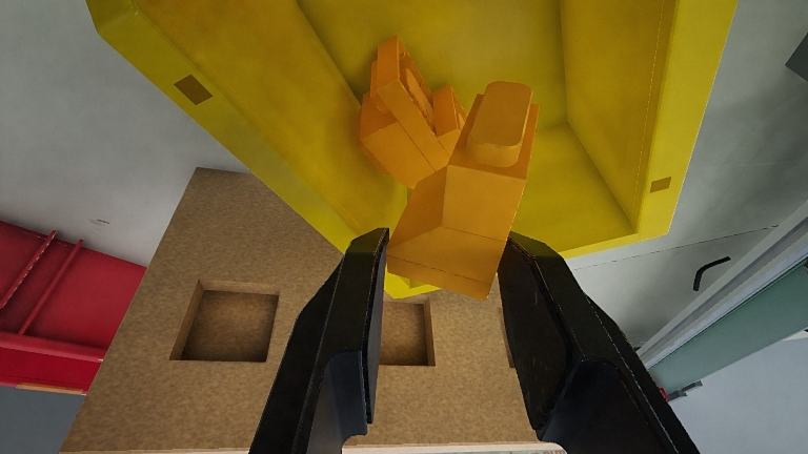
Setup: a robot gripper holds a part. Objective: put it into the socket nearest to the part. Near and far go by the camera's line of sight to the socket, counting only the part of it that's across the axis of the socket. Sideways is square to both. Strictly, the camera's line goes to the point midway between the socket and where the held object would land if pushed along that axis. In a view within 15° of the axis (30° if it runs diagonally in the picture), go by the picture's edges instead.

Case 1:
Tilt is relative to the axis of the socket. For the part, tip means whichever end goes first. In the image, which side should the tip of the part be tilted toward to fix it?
Left
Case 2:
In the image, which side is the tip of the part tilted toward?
Right
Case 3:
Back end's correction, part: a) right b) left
a
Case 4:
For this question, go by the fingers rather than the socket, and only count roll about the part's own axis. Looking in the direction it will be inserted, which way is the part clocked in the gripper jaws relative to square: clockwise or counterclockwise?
Clockwise
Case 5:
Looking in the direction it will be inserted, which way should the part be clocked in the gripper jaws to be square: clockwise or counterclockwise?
Counterclockwise
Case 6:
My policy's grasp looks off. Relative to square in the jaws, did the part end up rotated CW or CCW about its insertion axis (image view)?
CW
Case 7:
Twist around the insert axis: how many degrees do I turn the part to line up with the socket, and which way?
22°, counterclockwise
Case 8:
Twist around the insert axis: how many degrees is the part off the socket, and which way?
22°, clockwise
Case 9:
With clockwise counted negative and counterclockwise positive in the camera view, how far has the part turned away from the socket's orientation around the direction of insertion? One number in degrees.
-22°
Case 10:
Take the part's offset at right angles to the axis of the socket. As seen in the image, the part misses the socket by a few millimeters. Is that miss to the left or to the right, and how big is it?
To the right, 2.9 mm
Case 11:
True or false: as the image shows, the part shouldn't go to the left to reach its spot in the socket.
False
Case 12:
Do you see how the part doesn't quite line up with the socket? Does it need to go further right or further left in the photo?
It needs to go further left.
